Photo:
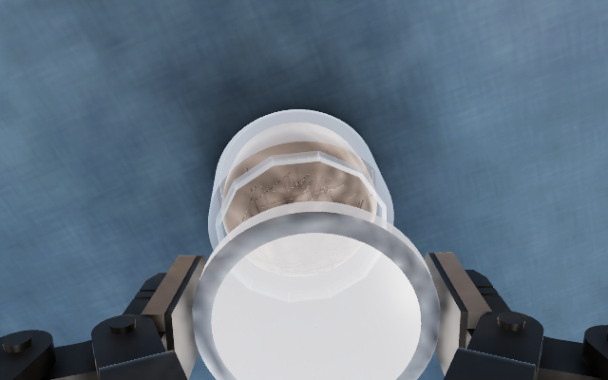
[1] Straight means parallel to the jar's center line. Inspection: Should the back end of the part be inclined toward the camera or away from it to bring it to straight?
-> The back end should be inclined 8° away from the camera.
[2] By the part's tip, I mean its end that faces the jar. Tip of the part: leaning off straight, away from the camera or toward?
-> Away
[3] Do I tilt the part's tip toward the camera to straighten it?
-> Yes.
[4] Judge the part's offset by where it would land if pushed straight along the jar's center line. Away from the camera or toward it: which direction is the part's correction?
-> Away from the camera.
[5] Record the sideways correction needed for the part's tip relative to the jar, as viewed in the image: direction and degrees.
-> Left, 4°
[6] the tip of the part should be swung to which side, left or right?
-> left
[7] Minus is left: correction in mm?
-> -0.6 mm
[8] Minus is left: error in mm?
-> 0.6 mm
